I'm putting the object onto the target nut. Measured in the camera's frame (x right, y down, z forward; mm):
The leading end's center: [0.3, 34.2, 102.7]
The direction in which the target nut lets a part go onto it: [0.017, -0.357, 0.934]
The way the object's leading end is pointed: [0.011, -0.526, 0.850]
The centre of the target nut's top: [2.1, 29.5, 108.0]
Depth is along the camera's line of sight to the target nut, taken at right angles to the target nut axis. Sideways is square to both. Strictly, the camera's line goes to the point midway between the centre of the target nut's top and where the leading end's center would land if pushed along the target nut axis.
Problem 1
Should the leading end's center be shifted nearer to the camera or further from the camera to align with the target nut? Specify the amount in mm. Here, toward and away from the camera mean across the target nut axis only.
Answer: Nearer, 2 mm

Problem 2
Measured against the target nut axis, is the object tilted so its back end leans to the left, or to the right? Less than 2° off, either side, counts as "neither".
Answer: neither

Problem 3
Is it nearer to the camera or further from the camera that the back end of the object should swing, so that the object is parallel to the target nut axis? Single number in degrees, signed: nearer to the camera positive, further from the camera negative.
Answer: 11

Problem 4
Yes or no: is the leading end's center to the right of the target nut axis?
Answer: No
